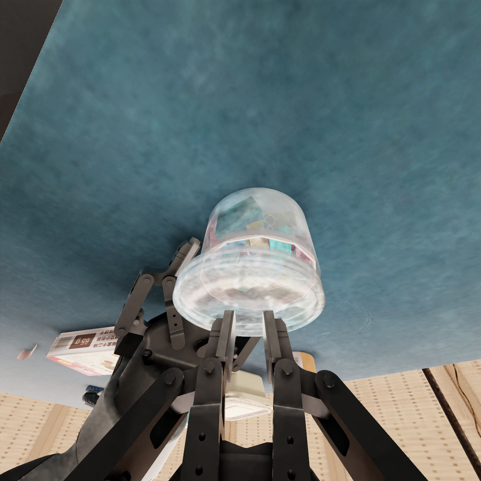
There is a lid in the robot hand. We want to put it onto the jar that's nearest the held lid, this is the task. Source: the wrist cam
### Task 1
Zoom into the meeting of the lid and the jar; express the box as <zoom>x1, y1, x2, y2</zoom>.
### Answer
<zoom>110, 130, 400, 420</zoom>
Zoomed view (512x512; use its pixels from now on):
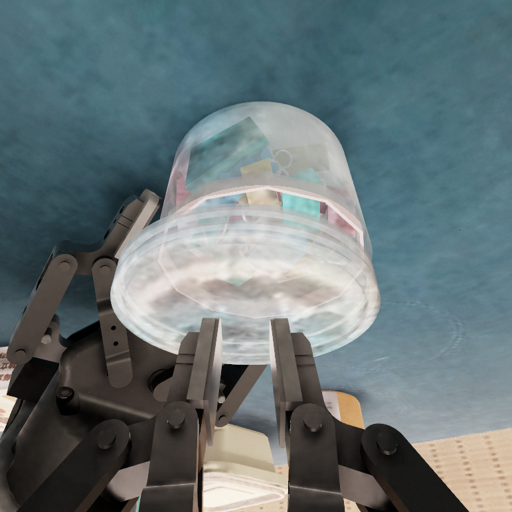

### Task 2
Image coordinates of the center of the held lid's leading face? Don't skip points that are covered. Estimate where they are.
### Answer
[243, 287]

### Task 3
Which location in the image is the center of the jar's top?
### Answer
[262, 263]

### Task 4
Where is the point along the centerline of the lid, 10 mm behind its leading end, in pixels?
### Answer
[243, 310]

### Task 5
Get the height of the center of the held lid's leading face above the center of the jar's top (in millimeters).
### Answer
17.9 mm

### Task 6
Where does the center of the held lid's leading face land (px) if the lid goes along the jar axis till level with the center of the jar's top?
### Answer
[244, 252]

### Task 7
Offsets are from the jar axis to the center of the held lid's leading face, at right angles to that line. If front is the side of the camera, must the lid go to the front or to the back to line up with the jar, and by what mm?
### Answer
To the back, 7.3 mm.

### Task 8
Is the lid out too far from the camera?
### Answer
No

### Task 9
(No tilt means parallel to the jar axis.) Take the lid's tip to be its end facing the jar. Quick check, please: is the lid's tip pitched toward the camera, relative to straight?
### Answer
Yes

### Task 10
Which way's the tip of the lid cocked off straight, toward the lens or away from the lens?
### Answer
Toward

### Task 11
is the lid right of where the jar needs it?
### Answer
no
